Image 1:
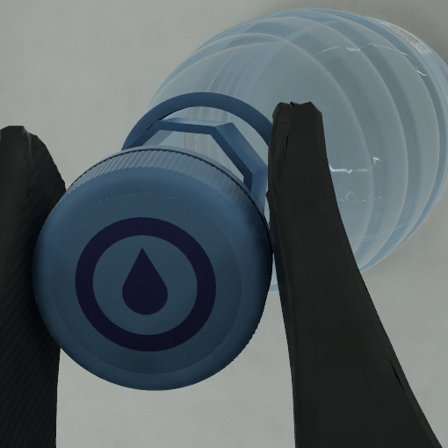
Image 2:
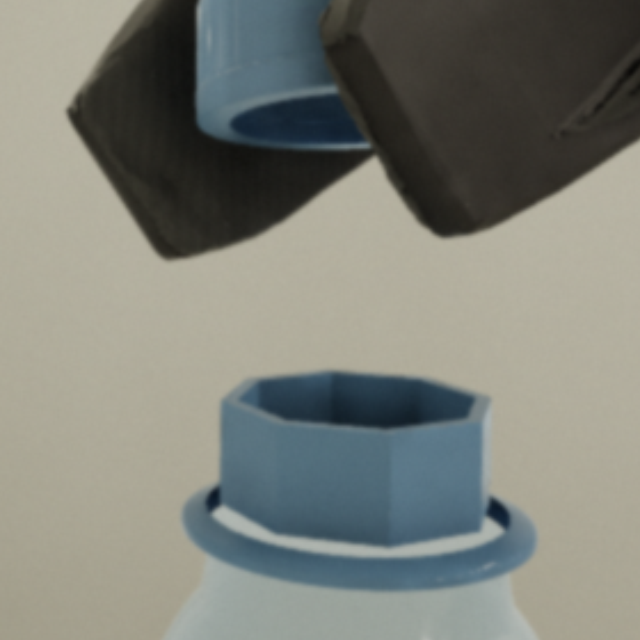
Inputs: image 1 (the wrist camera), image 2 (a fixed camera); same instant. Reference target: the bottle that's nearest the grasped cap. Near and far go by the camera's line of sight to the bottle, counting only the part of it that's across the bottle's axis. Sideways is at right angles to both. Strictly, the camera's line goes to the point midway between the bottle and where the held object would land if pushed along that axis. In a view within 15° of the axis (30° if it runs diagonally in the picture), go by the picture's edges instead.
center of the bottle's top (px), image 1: (179, 195)
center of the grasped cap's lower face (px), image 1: (159, 254)
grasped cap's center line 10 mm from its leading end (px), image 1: (148, 277)
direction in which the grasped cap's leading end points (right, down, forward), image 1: [0.23, -0.30, 0.92]
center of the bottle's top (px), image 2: (356, 398)
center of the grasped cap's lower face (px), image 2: (357, 120)
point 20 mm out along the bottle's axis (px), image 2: (359, 185)
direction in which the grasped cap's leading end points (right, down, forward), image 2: [0.01, 0.99, -0.16]
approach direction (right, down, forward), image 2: [0.00, 1.00, 0.08]
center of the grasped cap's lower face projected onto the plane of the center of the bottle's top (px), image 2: (353, 380)
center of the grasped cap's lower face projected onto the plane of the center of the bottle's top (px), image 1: (215, 226)
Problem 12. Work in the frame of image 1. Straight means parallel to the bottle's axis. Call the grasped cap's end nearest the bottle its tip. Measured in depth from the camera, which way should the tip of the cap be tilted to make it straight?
Toward the camera
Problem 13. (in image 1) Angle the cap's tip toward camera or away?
toward
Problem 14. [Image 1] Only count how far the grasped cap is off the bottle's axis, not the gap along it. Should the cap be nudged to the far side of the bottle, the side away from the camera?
Yes
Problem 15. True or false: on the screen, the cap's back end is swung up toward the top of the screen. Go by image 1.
False
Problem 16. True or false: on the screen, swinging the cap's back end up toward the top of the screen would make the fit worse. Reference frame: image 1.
False
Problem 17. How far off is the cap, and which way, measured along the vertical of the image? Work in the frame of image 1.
7 mm toward the bottom
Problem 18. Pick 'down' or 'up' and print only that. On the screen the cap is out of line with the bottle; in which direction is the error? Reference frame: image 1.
down
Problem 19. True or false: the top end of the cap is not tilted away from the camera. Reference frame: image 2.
False
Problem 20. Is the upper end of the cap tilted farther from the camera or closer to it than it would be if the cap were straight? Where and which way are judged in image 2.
farther
